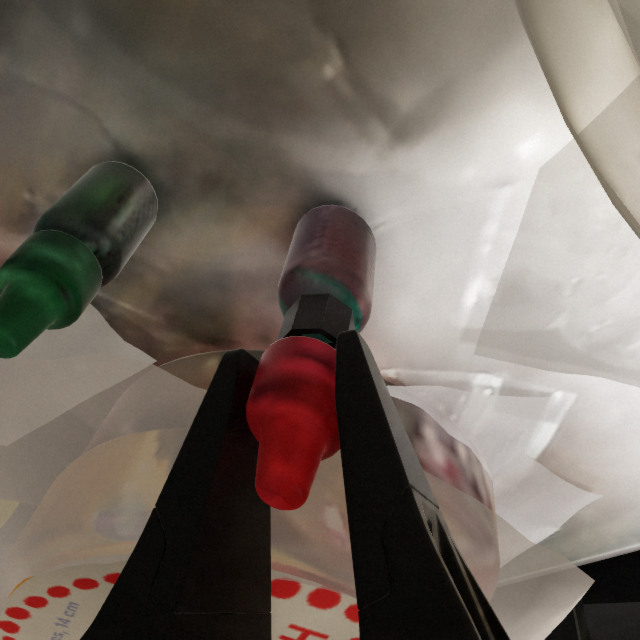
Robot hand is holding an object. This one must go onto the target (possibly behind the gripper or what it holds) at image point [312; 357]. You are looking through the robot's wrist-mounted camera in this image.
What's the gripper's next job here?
Swing the object's tail end 4° away from the viewer, pivoting on its leading end. Move the object 2 mm toward the viewer. Then slide it straight on.
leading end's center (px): (307, 374)
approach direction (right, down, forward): [0.15, -0.60, 0.79]
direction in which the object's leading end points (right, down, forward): [0.16, -0.54, 0.82]
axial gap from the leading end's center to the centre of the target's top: 4 mm
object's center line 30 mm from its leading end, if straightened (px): (279, 487)
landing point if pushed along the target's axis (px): (310, 362)
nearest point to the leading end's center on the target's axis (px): (309, 369)
